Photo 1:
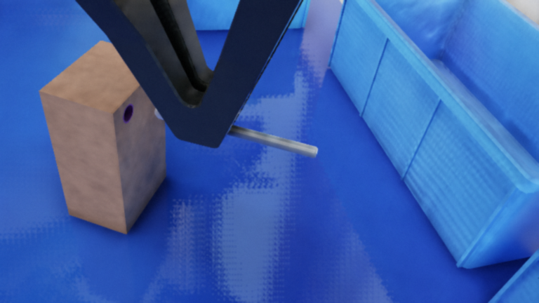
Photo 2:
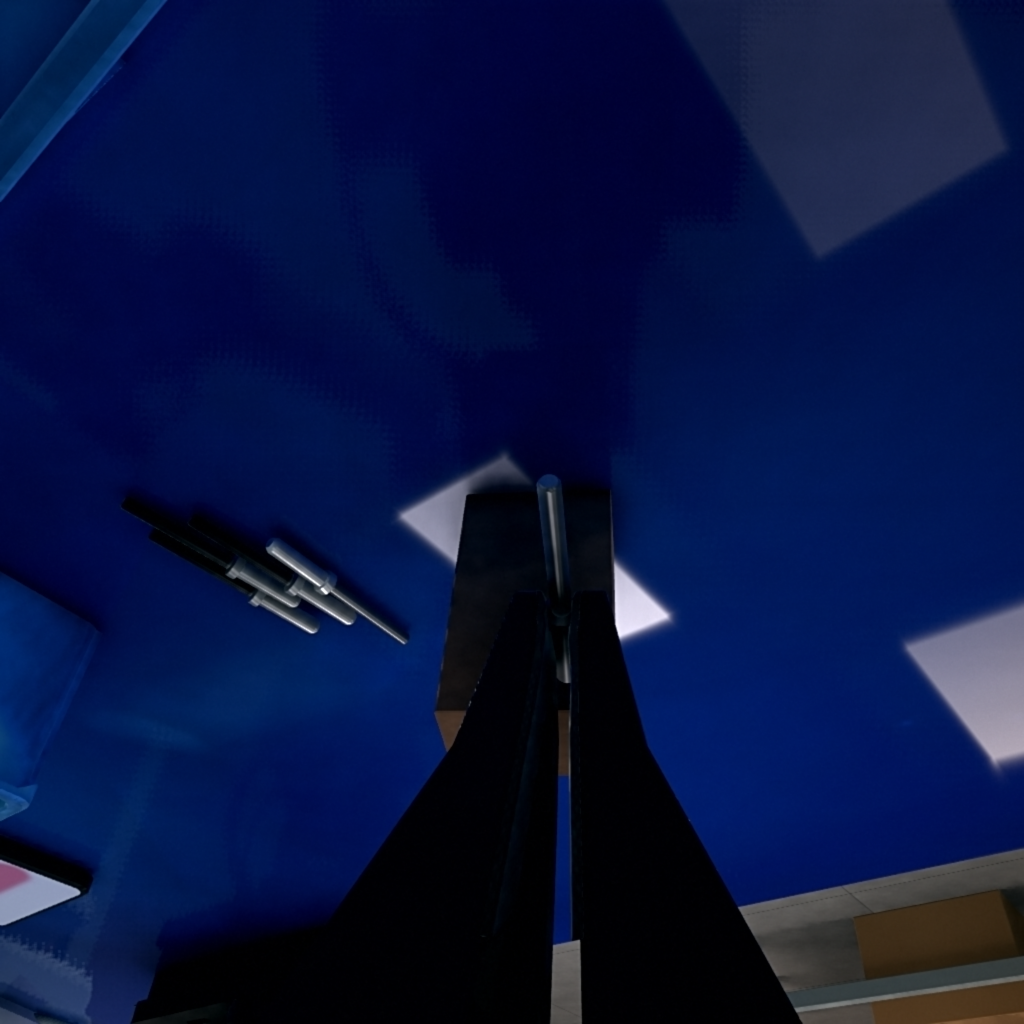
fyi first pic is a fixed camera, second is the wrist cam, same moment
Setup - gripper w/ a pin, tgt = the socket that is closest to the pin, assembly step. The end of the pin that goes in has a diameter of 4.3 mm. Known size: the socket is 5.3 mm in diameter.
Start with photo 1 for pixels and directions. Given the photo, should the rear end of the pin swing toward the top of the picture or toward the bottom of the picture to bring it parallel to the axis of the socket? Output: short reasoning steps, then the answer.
Leading end at (156, 110)
30 mm back along its center line: (254, 136)
If it were straight, that would be at (254, 140)
The difference has a component of 3.6 px toward the top of the picture
At about 3.57 px/mm, that's 3.6 / 3.57 = 1.0 mm
Its rear end leans asin(1.0 / 30) = 2° that way, so its leading end points toward the bottom of the picture
Answer: Down
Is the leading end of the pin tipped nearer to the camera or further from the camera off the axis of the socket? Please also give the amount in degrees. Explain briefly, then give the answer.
If it were straight, the pin would be seen about 68° from end-on
It's seen about 65° from end-on
Its rear end leans 68 - 65 = 3° nearer to the camera, so its leading end points further from the camera
Answer: Further, 3°
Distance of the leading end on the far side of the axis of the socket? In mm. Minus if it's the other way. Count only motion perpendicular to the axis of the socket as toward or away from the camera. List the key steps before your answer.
Photo 1: leading end at (156, 110), socket at (128, 113)
Photo 2: leading end at (568, 676), socket at (570, 683)
Let g be the gap along the axis, d the offset away from photo 1's camera, and s the offset downward in photo 1
s ≈ -3.3 mm
In photo 1 it looks 7.1 mm out along the axis: 0.91 g + 0.41 d + 0.01 s = 7.1
In photo 2 it looks -0.1 mm across the axis (right is positive): -0.65 d + 0.76 s = -0.1
Solving: g = 9.5 mm, d = -3.7 mm
Answer: -3.7
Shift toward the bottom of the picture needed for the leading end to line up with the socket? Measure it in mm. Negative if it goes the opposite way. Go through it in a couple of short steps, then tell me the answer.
Leading end at (156, 110), socket at (128, 113)
Gap along the axis ≈ 9.5 mm
Pushed straight in, it lands at (126, 101)
Its miss has a component of 11.2 px toward the top of the picture
Scale that way ≈ 3.38 px/mm
Offset = 11.2 / 3.38 = 3.3 mm
Answer: +3.3
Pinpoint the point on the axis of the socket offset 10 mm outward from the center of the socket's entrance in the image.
(159, 122)
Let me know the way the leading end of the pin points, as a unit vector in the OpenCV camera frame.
[-0.95, -0.26, 0.18]
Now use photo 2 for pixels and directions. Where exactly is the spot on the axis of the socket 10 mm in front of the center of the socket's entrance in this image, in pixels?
(566, 650)
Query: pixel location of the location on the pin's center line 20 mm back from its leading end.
(561, 607)
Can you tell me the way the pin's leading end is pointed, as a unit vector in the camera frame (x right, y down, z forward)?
[0.10, 0.66, 0.75]
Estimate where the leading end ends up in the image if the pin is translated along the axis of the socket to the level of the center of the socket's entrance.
(572, 707)
